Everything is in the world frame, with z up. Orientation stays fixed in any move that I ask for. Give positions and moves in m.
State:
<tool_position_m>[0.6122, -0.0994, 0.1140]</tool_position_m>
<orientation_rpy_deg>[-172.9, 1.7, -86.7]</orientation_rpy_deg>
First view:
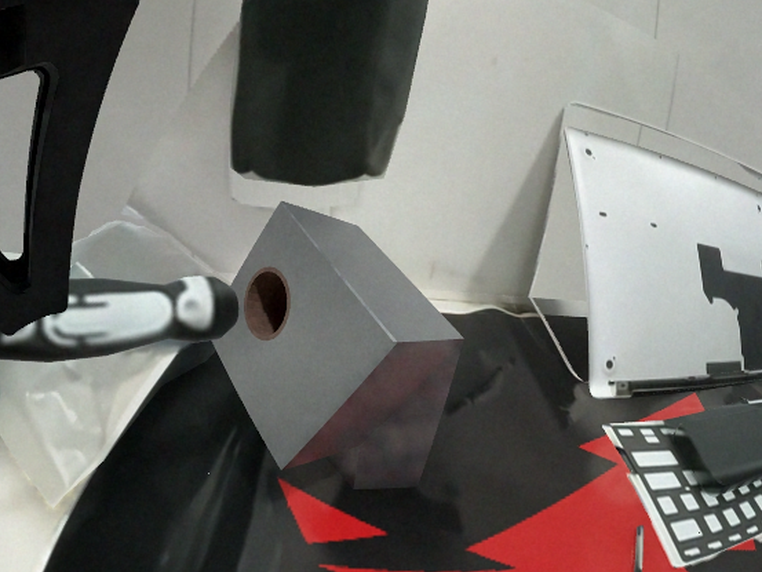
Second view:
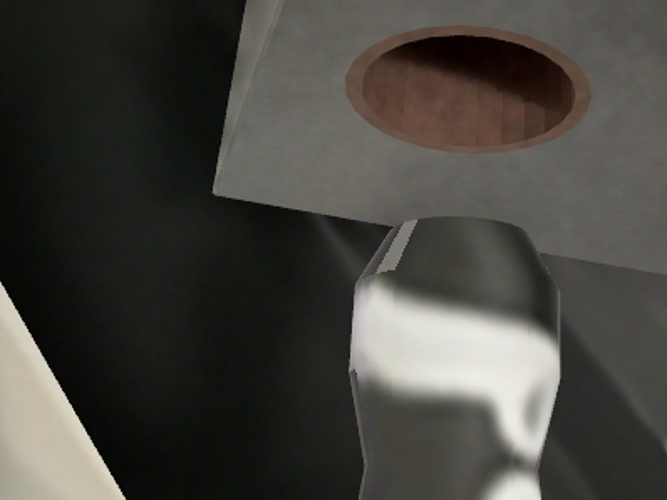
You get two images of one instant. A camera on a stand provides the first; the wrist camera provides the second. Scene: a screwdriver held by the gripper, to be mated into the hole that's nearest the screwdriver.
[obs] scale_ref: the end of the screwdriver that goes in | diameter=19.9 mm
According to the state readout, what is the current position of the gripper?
[0.6122, -0.0994, 0.1140]
